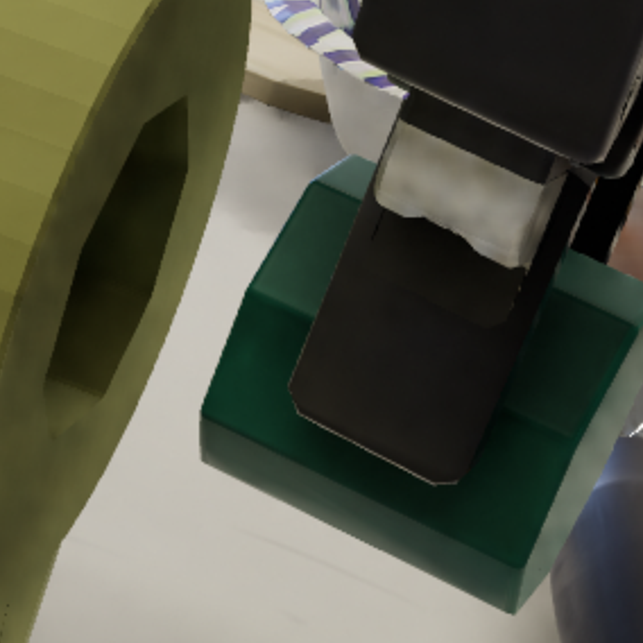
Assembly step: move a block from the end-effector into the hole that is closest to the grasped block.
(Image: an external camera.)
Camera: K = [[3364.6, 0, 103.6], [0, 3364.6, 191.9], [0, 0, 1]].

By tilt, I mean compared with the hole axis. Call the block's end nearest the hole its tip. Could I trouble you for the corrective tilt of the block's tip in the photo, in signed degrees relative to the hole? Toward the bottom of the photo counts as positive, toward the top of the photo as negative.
+5°

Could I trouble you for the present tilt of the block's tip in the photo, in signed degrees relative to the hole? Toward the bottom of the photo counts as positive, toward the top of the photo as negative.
-5°

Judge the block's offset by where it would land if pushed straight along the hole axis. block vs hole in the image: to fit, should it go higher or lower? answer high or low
low

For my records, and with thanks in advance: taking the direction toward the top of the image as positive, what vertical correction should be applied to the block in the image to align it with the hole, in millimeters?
-2.2 mm

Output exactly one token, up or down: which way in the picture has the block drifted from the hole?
up
